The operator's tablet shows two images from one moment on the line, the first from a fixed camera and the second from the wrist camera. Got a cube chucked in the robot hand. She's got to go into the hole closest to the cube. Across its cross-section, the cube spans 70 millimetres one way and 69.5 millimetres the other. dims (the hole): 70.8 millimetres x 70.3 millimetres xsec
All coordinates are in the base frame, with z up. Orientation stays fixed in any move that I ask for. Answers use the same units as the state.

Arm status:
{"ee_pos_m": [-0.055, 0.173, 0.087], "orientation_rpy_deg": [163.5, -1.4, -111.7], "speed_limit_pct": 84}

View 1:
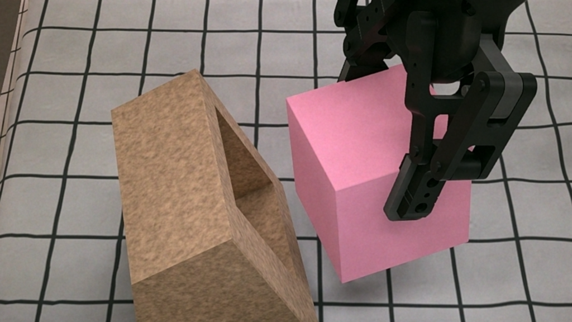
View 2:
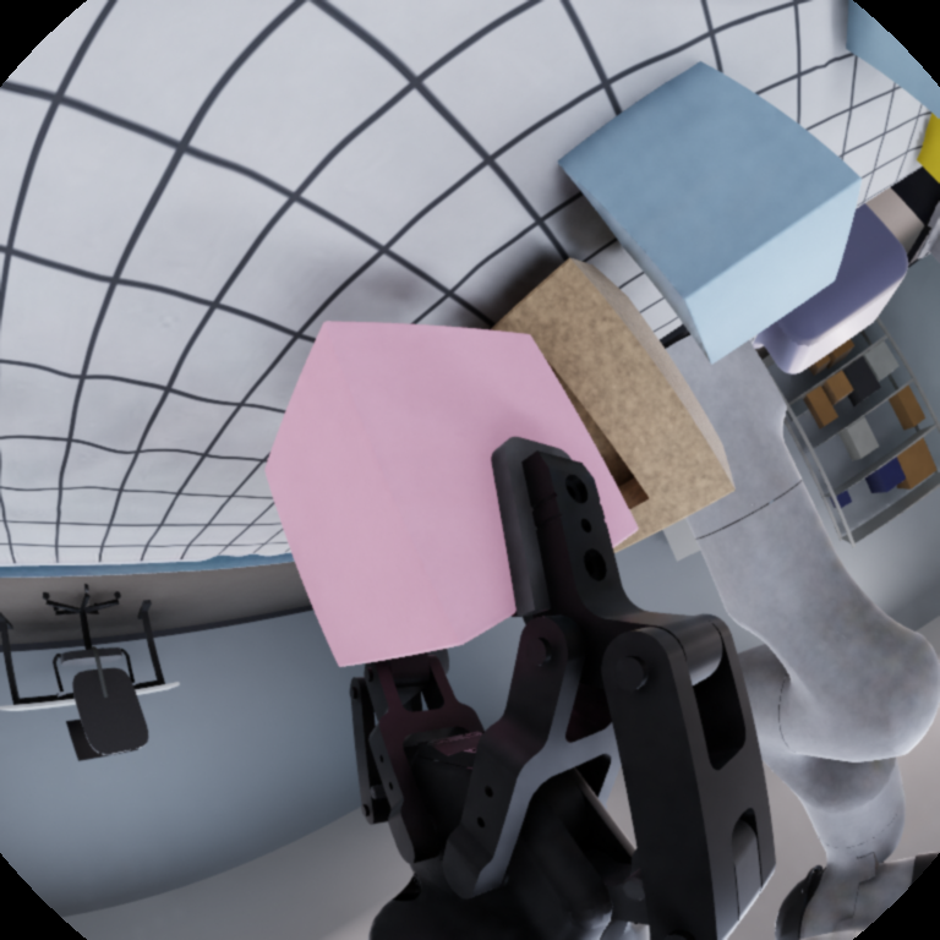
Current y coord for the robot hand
0.173
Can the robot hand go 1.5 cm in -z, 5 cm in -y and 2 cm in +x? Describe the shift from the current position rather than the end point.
[0.020, -0.050, -0.015]
